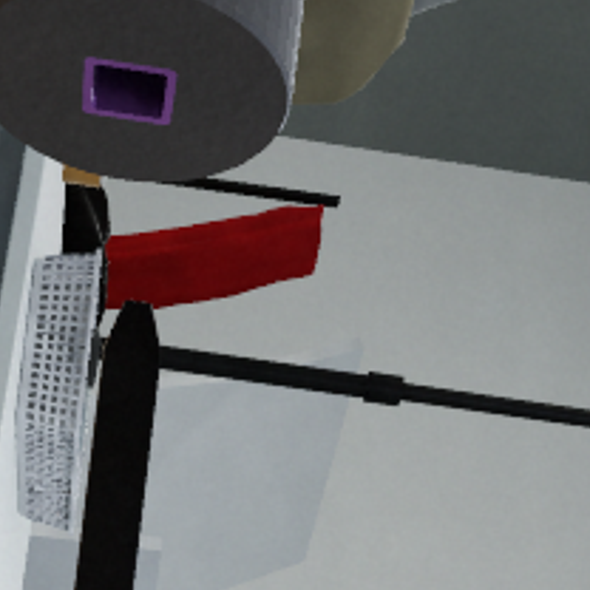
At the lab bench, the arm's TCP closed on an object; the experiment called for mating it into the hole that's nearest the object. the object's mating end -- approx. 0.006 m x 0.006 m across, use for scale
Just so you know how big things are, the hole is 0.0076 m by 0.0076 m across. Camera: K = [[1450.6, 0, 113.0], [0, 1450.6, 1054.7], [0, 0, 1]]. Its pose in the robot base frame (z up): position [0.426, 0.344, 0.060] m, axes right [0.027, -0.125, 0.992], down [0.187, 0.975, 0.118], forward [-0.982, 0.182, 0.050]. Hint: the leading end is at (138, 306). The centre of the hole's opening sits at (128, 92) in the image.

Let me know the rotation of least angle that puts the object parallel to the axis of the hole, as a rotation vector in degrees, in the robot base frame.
[0, 0, 4]
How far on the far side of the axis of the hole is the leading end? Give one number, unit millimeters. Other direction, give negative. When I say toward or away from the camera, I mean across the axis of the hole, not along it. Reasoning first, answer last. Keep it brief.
Leading end at (138, 306), hole at (128, 92)
Gap along the axis ≈ 22.2 mm
Pushed straight in, it lands at (164, 87)
Its miss has a component of 10.2 px closer to the camera
Scale that way ≈ 5.93 px/mm
Offset = 10.2 / 5.93 = 1.7 mm
Final answer: -1.7
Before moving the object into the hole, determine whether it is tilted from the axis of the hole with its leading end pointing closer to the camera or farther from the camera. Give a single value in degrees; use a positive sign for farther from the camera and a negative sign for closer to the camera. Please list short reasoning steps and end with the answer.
Leading end at (138, 306)
20 mm back along its center line: (115, 496)
If it were straight, that would be at (115, 501)
The difference has a component of 4.4 px closer to the camera
At about 3.19 px/mm, that's 4.4 / 3.19 = 1.4 mm
Its back end leans asin(1.4 / 20) = 4° that way, so its leading end points farther from the camera
Final answer: 4
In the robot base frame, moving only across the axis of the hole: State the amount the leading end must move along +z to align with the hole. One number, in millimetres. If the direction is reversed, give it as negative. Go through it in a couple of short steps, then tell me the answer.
Move right ≈ -3.6 mm, along [-0.01, 0.00, 1.00]
Move farther from the camera ≈ 1.7 mm, along [-0.99, 0.14, -0.01]
z: -3.6 × 1.0 + 1.7 × -0.01 = -3.6 mm
Final answer: -3.6
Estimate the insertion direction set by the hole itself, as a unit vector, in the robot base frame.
[-0.14, -0.99, 0.00]
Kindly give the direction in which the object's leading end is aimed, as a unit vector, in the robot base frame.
[-0.20, -0.98, 0.00]
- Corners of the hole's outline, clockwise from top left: (93, 63), (167, 75), (161, 119), (91, 108)
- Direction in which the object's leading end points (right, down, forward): [0.12, -0.99, 0.02]
